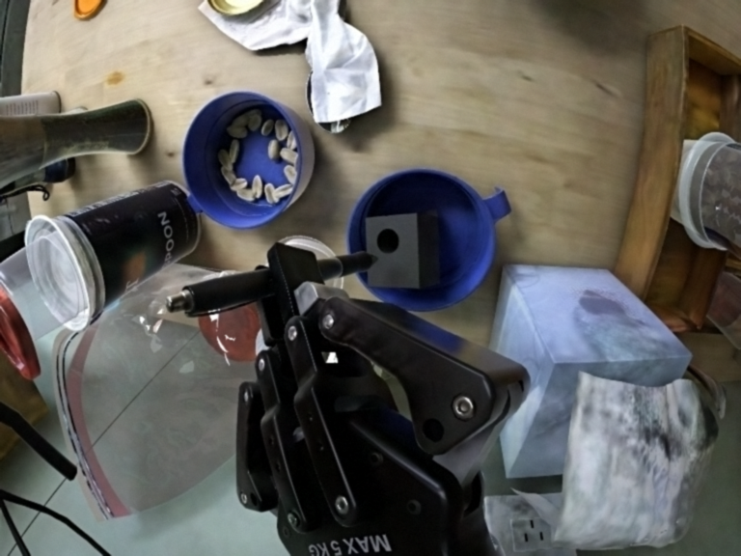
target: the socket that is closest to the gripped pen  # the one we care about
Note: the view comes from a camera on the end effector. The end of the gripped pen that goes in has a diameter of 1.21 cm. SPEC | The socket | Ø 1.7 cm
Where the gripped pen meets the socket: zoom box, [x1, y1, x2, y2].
[330, 220, 430, 320]
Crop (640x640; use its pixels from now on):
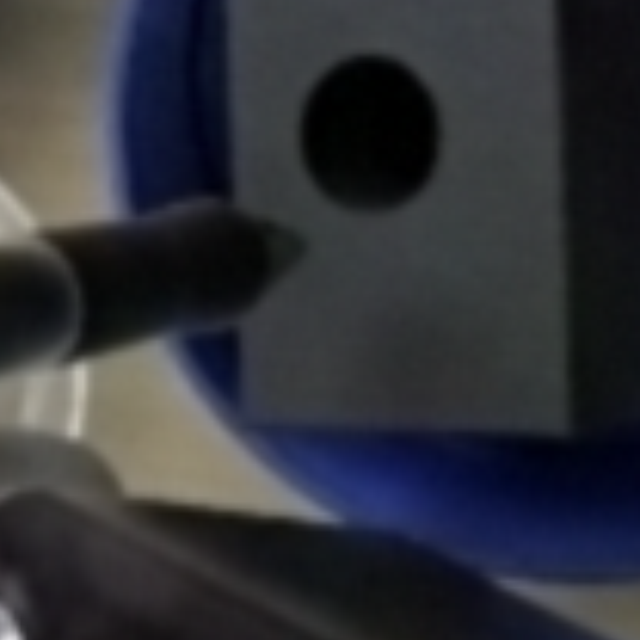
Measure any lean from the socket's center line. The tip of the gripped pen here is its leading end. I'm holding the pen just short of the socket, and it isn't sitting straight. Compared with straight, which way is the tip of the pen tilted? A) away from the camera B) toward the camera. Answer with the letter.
A
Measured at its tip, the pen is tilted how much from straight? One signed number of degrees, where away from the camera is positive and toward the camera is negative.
+3°
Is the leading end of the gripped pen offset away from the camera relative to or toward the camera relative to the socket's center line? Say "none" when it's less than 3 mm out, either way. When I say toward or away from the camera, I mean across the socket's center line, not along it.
none
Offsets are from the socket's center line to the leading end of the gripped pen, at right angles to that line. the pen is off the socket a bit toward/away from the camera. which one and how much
toward, 1.6 mm
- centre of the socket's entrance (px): (368, 135)
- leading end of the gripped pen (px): (295, 246)
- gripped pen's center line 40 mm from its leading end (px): (66, 295)
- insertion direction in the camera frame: [0.54, -0.09, 0.84]
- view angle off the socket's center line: 30 degrees
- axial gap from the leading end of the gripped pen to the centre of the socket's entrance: 18.2 mm
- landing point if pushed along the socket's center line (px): (385, 238)
